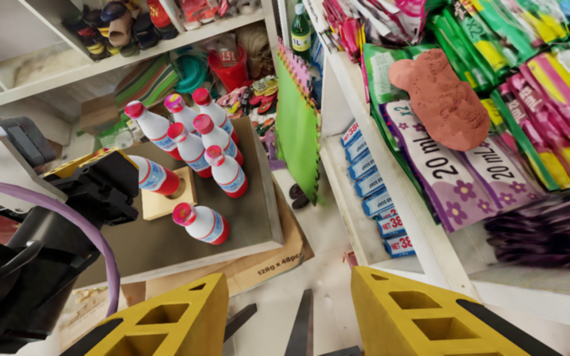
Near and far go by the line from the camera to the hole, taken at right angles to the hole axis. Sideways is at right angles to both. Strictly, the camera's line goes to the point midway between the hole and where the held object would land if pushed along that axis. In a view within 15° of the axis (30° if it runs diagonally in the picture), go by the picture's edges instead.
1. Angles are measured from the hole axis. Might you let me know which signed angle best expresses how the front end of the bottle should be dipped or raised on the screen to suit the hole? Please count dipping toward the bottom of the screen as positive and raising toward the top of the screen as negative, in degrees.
+4°

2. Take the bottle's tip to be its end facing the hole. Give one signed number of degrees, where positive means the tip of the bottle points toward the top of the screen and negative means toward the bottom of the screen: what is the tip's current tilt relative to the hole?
4

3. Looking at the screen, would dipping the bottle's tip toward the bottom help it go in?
Yes

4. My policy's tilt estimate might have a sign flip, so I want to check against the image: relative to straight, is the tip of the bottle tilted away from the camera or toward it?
The tip is tilted away from the camera.

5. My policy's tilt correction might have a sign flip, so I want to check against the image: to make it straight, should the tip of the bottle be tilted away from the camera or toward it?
The tip should be tilted toward the camera.

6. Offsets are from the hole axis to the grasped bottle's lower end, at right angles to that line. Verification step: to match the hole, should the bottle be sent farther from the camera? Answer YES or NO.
NO

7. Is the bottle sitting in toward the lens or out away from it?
out

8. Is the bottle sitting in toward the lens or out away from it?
out
